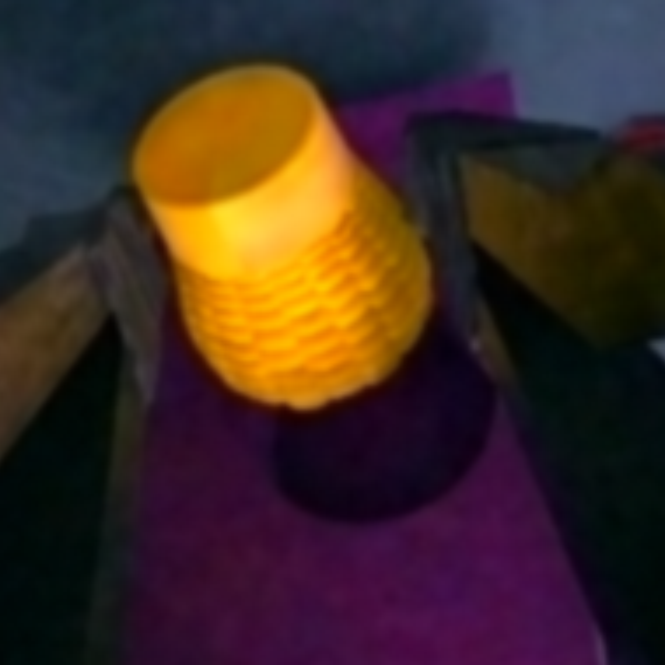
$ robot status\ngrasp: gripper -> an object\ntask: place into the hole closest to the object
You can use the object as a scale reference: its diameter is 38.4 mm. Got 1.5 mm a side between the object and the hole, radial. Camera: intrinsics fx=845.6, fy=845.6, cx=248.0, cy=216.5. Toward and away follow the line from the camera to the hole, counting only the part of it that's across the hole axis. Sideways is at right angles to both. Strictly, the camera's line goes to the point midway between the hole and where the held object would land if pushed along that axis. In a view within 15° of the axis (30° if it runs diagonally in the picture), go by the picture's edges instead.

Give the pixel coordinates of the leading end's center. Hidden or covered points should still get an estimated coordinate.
[315, 304]

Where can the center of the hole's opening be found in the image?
[365, 397]

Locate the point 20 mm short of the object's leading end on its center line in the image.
[273, 225]

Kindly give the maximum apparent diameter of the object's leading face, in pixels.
234

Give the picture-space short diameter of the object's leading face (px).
184

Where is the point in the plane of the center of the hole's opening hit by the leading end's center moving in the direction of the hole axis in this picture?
[340, 349]

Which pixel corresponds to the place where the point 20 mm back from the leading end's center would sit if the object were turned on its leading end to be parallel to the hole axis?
[273, 227]

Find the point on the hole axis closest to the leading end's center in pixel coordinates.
[341, 353]

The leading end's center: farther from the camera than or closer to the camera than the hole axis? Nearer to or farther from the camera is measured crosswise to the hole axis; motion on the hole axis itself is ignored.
Farther

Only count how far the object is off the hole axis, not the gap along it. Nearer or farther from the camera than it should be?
farther

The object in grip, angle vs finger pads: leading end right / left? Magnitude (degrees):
9° right
